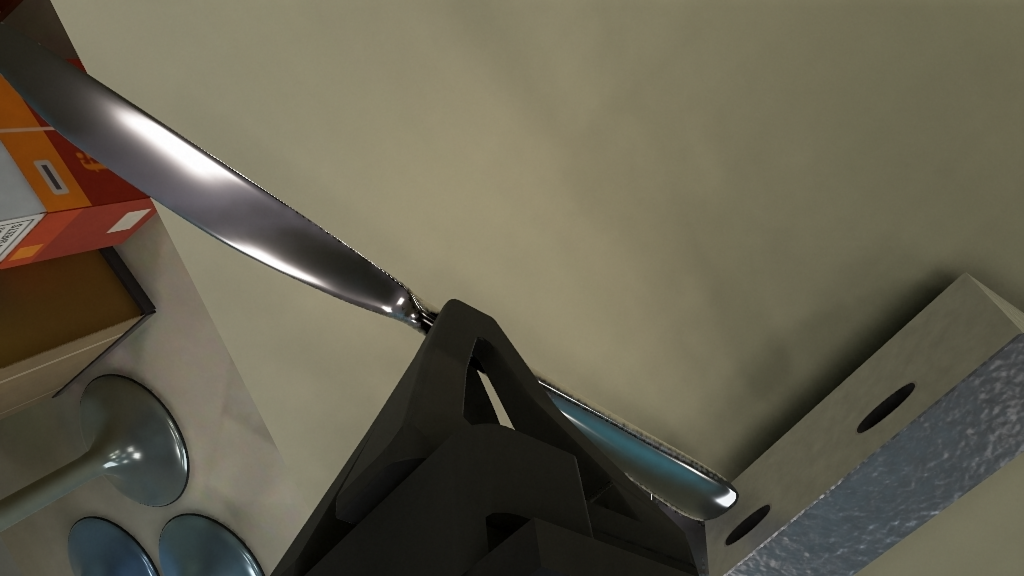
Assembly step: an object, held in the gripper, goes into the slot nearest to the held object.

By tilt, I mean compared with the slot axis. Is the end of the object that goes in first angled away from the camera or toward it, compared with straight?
away
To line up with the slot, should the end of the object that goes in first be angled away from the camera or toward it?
toward
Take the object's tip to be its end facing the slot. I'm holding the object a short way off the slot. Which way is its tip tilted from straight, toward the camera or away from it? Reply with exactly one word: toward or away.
away
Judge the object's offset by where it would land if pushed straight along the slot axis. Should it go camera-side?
Yes.
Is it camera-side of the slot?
No.
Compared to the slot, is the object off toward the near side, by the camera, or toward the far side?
Toward the far side, 5.5 mm.
